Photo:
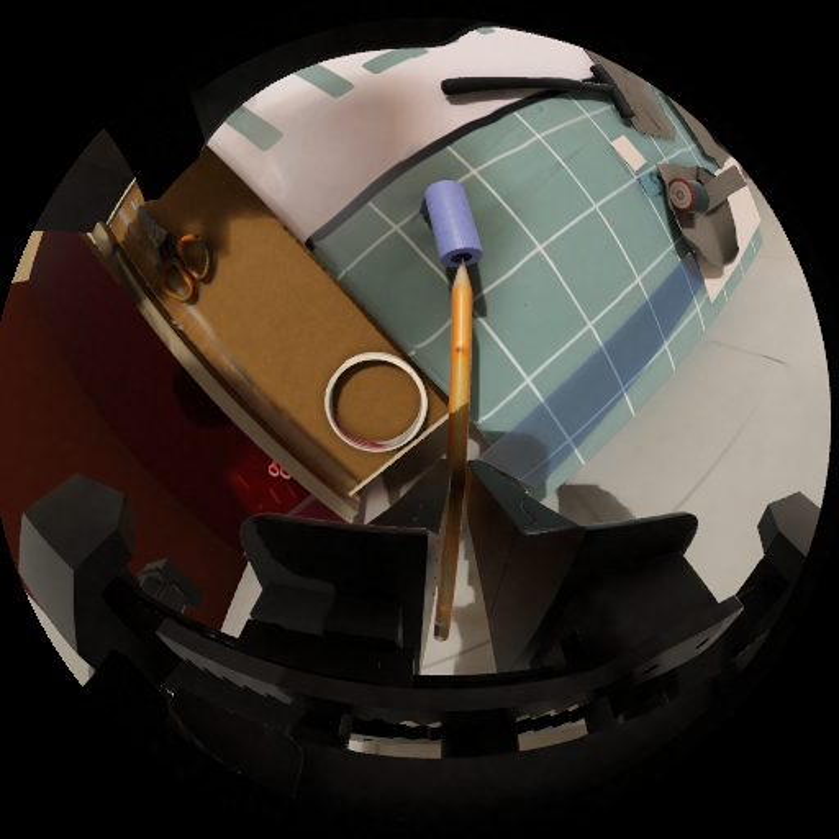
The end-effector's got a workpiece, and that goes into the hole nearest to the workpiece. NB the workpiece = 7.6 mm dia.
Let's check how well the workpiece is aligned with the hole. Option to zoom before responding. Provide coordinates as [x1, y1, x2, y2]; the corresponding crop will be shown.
[390, 190, 560, 360]
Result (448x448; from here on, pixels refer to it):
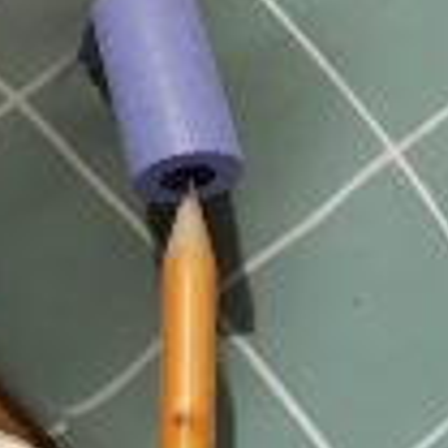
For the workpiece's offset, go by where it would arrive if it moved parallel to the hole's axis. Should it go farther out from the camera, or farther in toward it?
Farther out from the camera, 3.4 mm.
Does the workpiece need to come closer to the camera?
No.
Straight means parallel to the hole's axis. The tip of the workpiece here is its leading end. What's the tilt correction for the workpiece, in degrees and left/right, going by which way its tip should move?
11.8° left
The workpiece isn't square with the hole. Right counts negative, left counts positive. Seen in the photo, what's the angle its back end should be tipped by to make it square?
-11.8°
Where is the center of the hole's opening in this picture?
(188, 178)
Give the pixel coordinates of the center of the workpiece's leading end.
(189, 177)
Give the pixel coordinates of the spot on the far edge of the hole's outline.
(191, 190)
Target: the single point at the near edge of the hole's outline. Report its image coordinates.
(185, 166)
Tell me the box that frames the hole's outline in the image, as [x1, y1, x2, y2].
[160, 165, 217, 191]
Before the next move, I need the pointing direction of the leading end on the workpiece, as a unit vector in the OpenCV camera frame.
[0.04, -1.00, -0.09]
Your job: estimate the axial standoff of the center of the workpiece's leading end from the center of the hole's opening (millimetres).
1.6 mm
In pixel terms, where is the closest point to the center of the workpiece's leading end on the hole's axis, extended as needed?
(190, 187)
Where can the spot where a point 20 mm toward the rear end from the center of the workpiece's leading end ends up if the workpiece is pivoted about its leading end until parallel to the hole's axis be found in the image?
(218, 300)
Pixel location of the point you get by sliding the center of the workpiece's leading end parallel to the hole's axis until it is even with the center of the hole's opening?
(187, 168)
